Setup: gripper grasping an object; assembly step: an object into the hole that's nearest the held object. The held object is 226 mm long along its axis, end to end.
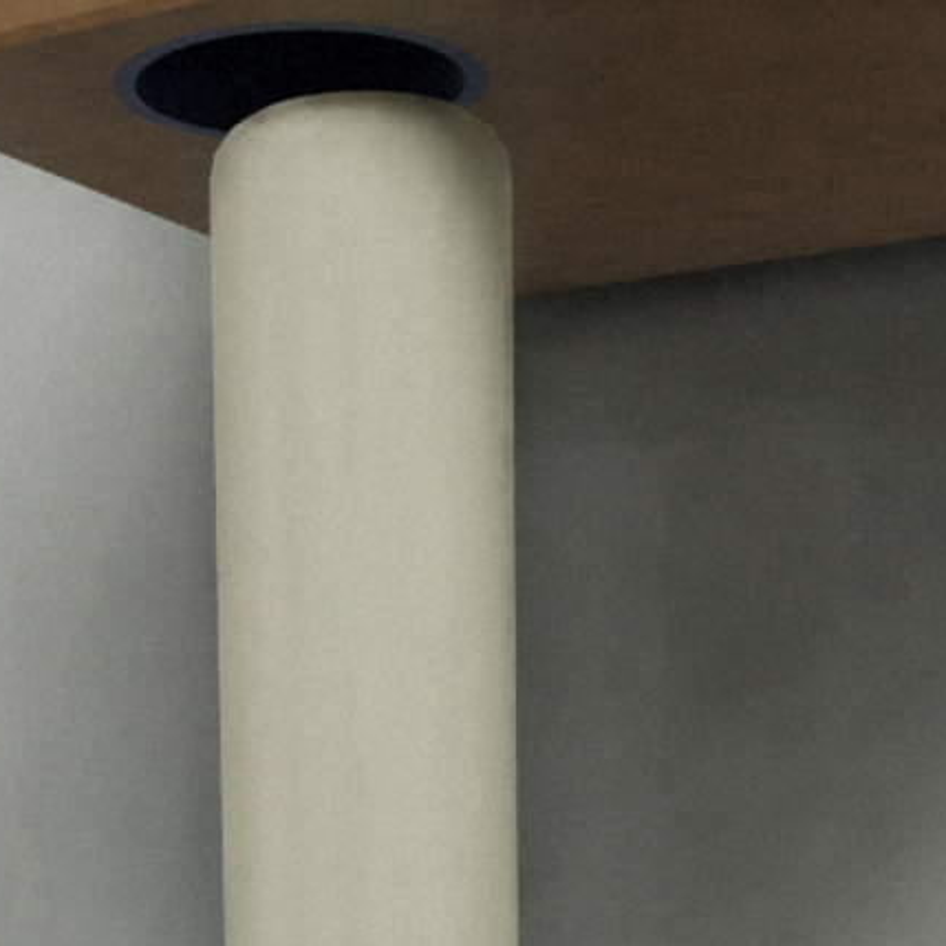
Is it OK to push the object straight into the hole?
No. Move the object 2.8 mm to the left and 3.5 mm away from the viewer. Then guide it straight in.
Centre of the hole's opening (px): (300,86)
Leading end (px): (359,121)
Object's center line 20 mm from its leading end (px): (366,551)
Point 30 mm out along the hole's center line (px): (315,709)
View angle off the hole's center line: 72°
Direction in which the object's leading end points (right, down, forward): [-0.01, -1.00, -0.09]
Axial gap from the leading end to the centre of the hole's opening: 2.7 mm
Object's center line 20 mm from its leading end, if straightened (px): (369,551)
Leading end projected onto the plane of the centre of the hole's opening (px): (358,62)
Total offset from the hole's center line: 4.4 mm
